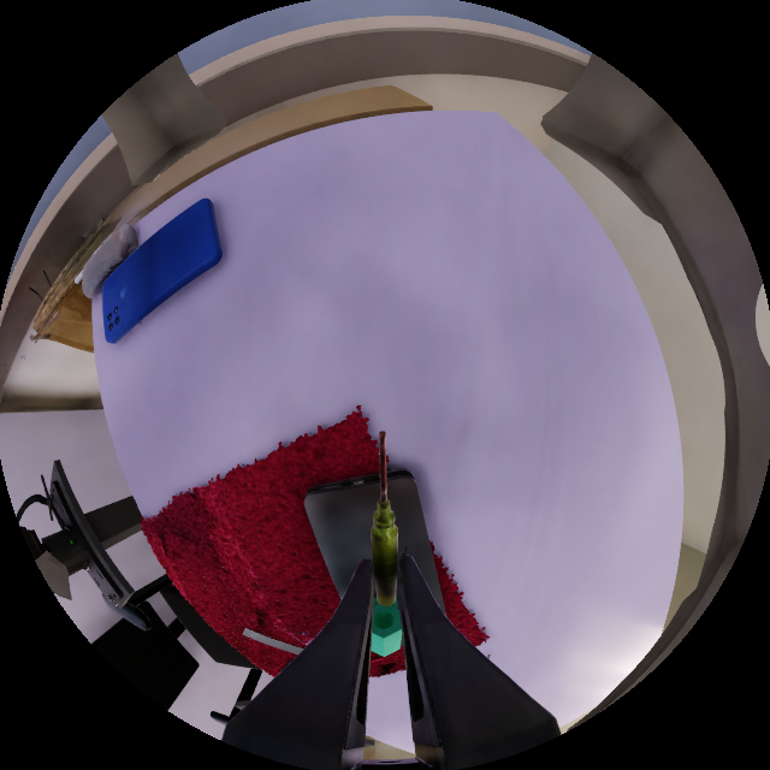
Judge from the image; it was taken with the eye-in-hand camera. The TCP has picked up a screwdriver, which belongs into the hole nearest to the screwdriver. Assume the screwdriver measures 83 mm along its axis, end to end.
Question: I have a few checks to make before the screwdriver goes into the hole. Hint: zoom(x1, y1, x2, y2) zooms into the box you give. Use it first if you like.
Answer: zoom(310, 520, 440, 650)
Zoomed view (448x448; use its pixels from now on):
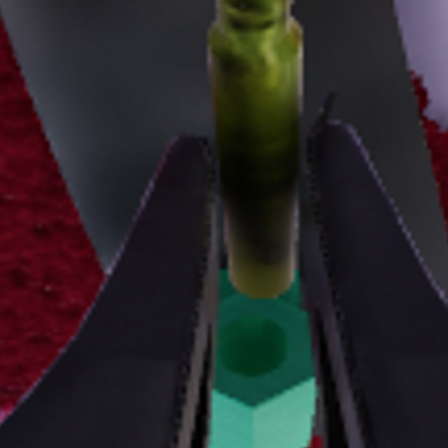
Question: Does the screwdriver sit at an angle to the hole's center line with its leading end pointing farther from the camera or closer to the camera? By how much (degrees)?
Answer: closer, 4°
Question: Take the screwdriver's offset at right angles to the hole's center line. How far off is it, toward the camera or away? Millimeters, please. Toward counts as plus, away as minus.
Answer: -2 mm
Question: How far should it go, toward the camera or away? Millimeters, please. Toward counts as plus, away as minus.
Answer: +2 mm
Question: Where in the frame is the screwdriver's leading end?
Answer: [262, 275]
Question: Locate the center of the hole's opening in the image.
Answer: [251, 346]
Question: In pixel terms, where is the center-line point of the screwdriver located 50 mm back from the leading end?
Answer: [254, 16]
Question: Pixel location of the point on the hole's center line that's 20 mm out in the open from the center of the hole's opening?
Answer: [249, 294]
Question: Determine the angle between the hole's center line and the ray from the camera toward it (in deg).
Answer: 21°
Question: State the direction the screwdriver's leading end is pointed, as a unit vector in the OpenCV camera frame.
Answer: [0.02, 0.96, 0.27]
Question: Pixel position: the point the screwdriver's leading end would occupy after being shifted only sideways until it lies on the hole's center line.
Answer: [249, 290]
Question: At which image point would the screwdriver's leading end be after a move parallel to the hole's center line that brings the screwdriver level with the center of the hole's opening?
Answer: [262, 333]
